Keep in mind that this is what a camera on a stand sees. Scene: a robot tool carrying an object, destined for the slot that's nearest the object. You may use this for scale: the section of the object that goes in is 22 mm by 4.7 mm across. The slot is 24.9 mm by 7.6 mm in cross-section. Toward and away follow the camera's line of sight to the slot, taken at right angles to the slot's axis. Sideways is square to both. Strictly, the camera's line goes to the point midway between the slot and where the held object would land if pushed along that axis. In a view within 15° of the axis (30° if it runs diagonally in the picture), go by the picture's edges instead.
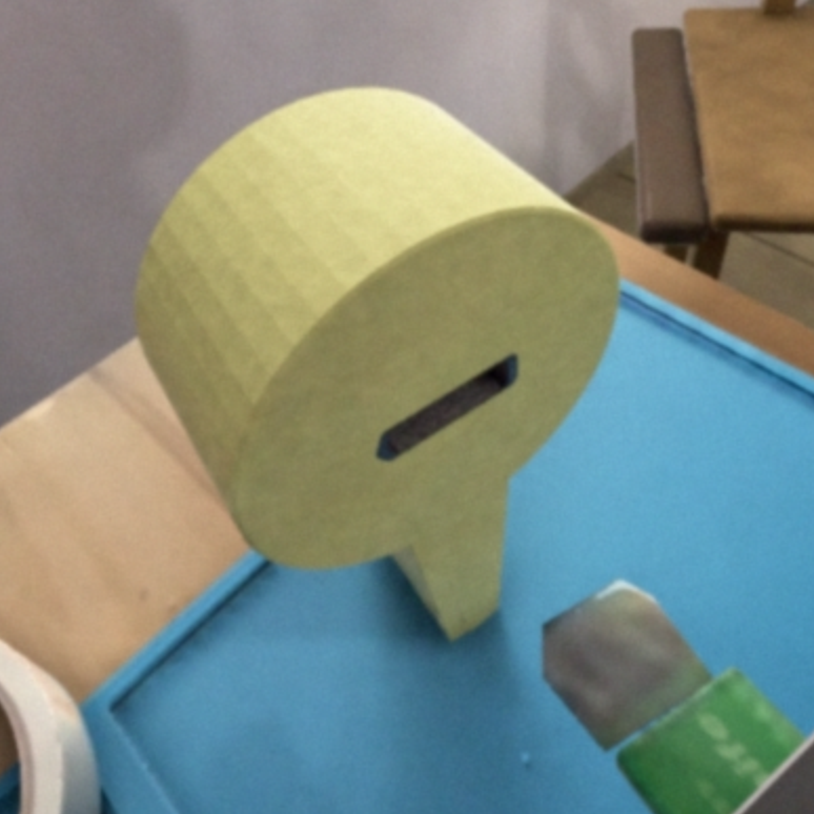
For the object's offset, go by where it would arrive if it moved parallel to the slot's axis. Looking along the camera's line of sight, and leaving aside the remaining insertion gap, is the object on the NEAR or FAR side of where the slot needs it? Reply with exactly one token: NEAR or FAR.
FAR

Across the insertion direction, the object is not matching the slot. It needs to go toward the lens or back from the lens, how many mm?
Toward the lens, 9.6 mm.

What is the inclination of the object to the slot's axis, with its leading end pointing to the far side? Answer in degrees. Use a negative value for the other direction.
+1.3

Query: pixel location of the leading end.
(574, 600)

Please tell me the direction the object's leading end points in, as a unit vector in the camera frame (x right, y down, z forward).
[-0.55, -0.55, 0.63]

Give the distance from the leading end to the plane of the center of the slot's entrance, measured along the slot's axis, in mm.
33.1 mm

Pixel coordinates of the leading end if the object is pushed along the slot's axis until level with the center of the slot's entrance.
(447, 447)

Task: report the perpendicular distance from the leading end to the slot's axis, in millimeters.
10.6 mm
